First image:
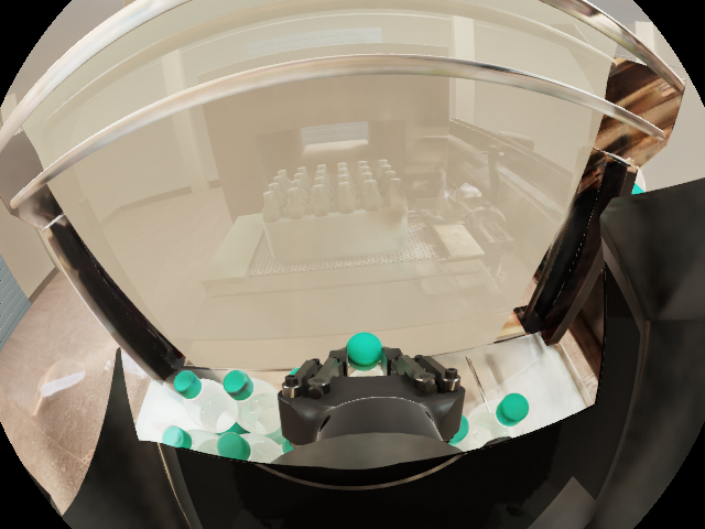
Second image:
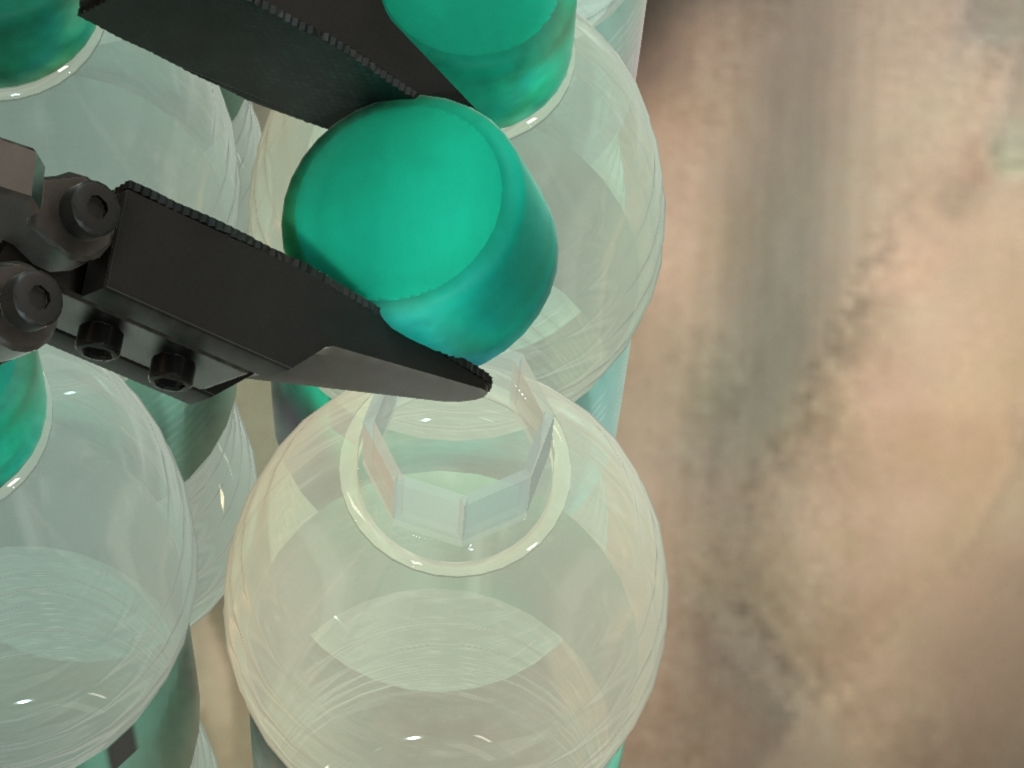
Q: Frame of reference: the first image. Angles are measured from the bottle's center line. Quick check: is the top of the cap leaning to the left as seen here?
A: No.
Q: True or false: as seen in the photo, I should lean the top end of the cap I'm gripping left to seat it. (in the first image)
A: True
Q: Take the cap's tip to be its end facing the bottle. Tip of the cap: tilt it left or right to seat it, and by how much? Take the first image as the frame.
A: Right by 4°
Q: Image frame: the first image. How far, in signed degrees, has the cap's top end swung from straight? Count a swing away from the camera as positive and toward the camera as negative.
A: -17°
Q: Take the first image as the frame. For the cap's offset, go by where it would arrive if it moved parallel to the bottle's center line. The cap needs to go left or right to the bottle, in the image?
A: Right
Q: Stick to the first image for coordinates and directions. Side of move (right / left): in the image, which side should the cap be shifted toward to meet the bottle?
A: Right
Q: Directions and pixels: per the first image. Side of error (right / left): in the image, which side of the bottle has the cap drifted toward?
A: Left
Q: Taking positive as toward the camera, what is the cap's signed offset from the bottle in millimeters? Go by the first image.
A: +4.1 mm
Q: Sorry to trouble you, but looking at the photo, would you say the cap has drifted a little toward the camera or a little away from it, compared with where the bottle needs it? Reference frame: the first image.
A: toward
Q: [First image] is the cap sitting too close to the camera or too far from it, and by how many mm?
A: too close to the camera, 4.1 mm
